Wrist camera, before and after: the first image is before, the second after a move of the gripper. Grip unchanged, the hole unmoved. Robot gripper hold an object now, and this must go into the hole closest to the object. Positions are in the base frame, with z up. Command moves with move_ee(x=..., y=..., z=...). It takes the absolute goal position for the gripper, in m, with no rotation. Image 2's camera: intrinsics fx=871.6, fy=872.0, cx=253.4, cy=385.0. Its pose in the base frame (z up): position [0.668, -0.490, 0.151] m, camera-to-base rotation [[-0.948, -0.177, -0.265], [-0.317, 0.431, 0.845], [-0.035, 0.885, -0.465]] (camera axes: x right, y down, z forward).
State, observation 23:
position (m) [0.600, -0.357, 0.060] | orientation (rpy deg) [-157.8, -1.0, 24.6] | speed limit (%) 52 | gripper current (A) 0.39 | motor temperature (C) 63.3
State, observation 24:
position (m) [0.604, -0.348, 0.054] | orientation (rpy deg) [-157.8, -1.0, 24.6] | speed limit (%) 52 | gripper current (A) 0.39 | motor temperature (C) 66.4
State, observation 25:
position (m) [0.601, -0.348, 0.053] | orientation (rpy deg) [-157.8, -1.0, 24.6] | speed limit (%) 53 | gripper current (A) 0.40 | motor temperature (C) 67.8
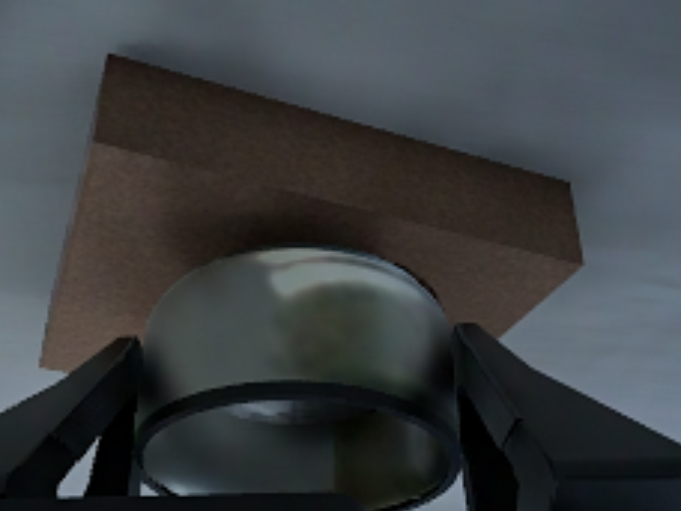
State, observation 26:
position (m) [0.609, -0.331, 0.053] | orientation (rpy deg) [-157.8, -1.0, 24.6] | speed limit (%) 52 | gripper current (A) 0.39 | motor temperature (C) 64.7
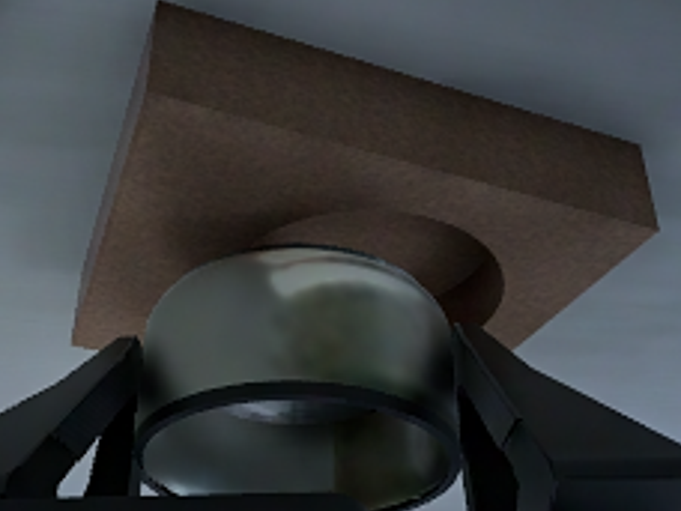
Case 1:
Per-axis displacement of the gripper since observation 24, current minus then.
[0.005, 0.017, -0.001]
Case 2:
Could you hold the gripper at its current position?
move_ee(x=0.609, y=-0.331, z=0.053)
